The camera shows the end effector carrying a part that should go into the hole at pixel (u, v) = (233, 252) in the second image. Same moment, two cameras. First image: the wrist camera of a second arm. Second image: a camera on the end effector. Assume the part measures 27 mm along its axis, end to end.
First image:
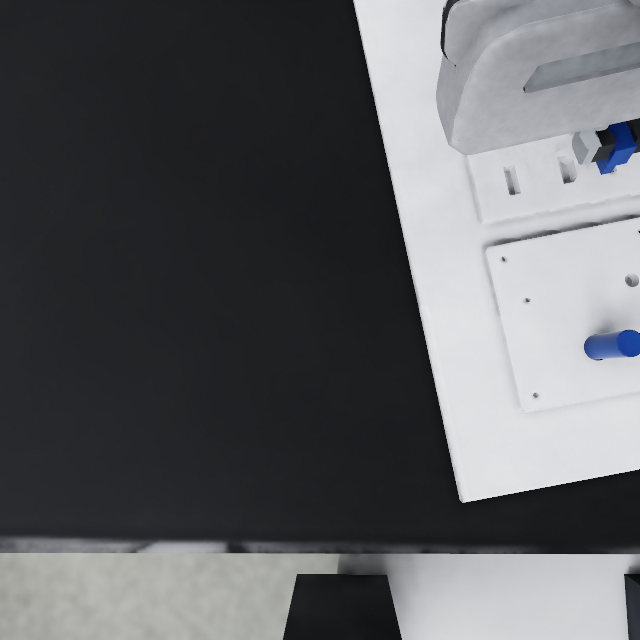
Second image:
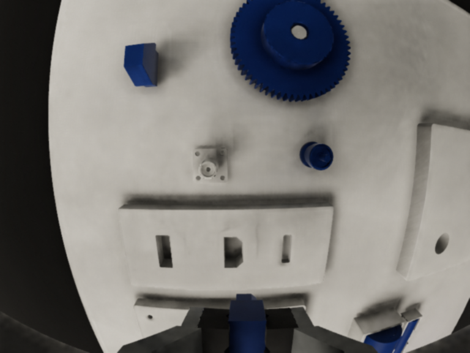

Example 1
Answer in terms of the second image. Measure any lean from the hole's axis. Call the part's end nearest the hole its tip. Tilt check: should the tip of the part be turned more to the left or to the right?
left
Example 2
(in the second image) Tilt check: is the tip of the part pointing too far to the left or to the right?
right
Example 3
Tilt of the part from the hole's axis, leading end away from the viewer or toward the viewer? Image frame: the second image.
Away
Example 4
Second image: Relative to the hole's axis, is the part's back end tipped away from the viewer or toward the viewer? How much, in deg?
14 degrees toward
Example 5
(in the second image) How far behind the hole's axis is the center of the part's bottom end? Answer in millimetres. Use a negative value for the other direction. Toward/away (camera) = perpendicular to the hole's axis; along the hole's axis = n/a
+10.4
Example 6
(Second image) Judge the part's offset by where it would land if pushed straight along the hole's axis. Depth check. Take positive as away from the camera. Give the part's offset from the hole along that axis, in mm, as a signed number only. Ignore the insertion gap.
+10.4
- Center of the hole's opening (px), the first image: (568, 168)
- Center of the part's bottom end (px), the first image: (603, 161)
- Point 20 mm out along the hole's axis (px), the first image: (581, 156)
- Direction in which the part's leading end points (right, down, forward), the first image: [0.14, 0.32, 0.94]
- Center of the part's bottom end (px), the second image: (246, 310)
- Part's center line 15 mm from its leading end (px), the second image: (246, 329)
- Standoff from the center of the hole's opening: 34.9 mm
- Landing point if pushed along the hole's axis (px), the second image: (241, 268)
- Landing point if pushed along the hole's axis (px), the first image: (578, 182)
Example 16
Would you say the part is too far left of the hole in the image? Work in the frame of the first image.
No
